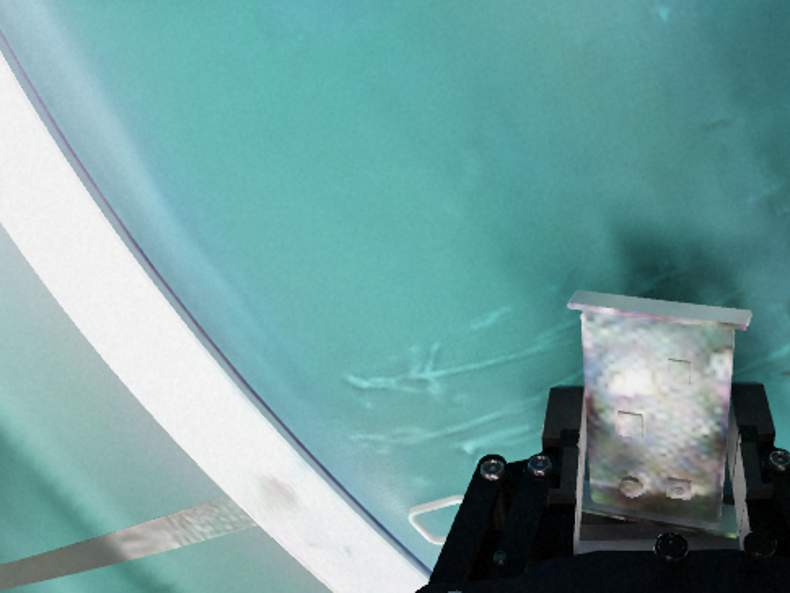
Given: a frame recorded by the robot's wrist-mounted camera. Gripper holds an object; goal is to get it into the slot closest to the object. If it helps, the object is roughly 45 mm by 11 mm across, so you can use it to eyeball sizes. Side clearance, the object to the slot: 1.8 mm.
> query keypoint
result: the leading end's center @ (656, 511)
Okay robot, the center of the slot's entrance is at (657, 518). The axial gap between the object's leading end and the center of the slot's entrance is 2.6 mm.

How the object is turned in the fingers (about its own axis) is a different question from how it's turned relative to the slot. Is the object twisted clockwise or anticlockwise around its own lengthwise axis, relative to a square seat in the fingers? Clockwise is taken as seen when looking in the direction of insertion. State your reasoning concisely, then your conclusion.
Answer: Across its leading end, its midline runs from (575, 496) to (741, 525)
Square in the fingers, that would run from (570, 511) to (741, 508)
So it's rolled about 15° clockwise
Answer: Clockwise
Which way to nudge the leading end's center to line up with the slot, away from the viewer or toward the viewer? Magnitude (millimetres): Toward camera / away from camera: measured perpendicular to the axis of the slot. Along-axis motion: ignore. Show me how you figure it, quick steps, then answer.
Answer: Leading end at (656, 511), slot at (657, 518)
Gap along the axis ≈ 2.6 mm
Pushed straight in, it lands at (656, 517)
Its miss has a component of 0.3 px away from the viewer
Scale that way ≈ 2.79 px/mm
Offset = 0.3 / 2.79 = 0.1 mm
Answer: Toward, 0.1 mm
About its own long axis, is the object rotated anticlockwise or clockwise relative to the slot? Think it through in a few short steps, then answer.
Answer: Across its leading end, its midline runs from (575, 496) to (741, 525)
Matched to the slot, that would run from (570, 512) to (741, 508)
So it's rolled about 16° clockwise
Answer: Clockwise
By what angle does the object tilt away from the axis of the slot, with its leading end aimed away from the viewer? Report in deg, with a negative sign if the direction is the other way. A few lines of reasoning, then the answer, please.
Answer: If it were straight, the object would be seen about 41° from end-on
It's seen about 44° from end-on
Its back end leans 44 - 41 = 3° away from the viewer, so its leading end points toward the viewer
Answer: -3
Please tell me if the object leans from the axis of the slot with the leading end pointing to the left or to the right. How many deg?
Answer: Left, 1 deg
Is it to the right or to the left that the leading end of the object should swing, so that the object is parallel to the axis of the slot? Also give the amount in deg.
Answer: Right, 1 deg
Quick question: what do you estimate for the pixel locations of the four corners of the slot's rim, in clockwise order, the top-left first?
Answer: (566, 500), (745, 493), (751, 533), (564, 541)
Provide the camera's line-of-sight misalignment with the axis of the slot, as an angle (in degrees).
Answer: 40 deg
